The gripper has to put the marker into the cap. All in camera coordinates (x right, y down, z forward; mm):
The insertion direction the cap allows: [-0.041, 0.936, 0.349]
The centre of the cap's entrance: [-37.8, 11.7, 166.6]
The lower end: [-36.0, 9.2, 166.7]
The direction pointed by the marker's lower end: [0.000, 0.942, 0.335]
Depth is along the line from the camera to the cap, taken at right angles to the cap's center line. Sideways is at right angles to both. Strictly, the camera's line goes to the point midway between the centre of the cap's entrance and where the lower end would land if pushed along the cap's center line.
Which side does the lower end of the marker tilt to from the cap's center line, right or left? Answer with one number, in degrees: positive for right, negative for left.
2

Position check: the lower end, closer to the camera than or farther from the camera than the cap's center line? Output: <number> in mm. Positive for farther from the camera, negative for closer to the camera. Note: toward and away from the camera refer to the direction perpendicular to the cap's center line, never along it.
0.6

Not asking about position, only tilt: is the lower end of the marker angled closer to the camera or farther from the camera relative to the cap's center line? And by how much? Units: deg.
closer, 1°

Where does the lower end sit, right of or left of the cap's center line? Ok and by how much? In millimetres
right, 1.9 mm
